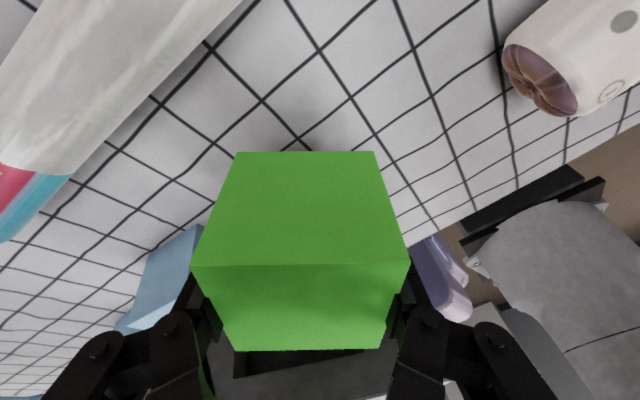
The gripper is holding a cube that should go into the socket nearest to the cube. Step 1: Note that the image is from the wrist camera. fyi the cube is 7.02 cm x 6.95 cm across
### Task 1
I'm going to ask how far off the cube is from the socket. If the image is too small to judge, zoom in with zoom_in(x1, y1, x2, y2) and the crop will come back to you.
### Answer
zoom_in(200, 110, 490, 400)
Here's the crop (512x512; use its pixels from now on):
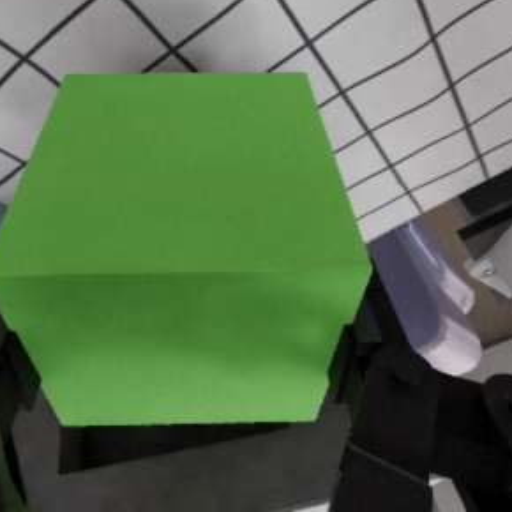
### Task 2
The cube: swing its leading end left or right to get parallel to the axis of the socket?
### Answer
Right
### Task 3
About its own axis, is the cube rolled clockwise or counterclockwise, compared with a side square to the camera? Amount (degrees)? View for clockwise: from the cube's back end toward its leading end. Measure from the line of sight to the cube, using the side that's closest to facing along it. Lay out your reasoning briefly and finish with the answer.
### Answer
Across its leading end, its midline runs from (85, 312) to (296, 309)
Square to the camera, that would run from (84, 318) to (295, 303)
So it's rolled about 3° clockwise
Answer: Clockwise, 3°
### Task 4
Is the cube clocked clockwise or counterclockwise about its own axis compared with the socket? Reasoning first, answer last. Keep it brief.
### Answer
Across its leading end, its midline runs from (85, 312) to (296, 309)
Matched to the socket, that would run from (83, 327) to (292, 295)
So it's rolled about 9° clockwise
Answer: Clockwise
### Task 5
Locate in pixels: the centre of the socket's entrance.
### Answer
(165, 338)
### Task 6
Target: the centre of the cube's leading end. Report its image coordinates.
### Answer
(191, 311)
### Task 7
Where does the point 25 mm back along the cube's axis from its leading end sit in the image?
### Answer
(188, 265)
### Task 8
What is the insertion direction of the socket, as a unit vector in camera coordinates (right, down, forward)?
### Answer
[0.01, 0.69, 0.73]
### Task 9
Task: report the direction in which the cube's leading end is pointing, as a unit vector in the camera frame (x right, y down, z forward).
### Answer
[0.00, 0.76, 0.65]
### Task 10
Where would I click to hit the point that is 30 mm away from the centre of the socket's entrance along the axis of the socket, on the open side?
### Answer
(157, 300)
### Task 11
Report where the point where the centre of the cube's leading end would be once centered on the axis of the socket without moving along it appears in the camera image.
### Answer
(159, 311)
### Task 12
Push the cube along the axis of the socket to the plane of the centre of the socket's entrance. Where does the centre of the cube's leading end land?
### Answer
(193, 337)
